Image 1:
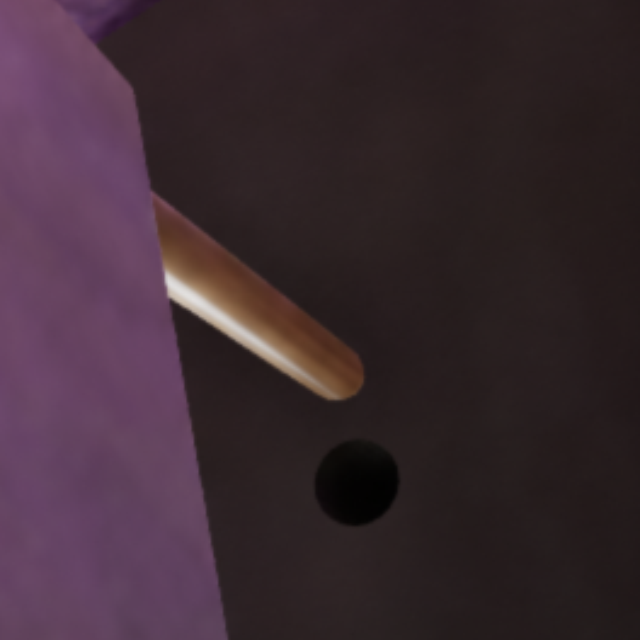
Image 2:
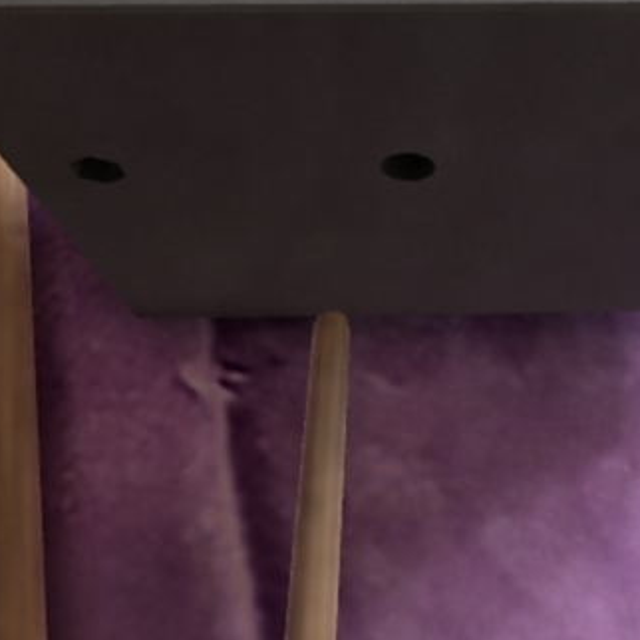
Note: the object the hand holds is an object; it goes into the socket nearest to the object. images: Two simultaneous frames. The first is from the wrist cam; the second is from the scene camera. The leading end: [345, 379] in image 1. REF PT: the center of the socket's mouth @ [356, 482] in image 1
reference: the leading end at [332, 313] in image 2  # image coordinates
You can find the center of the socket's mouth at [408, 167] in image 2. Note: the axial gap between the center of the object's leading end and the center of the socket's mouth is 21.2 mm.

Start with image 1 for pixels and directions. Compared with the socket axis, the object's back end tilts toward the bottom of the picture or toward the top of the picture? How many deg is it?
0°

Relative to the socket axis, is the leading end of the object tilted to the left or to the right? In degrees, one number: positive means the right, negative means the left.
0

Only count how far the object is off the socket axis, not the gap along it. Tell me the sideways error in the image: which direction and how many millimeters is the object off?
Right, 8.5 mm

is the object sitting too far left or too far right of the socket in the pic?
too far right

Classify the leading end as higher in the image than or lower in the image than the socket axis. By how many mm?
higher, 0.1 mm
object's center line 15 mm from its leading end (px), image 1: [254, 313]
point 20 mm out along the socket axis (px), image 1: [246, 411]
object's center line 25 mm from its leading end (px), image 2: [317, 540]
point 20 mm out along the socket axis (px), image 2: [404, 310]
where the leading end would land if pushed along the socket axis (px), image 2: [343, 158]
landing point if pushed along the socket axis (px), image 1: [456, 459]
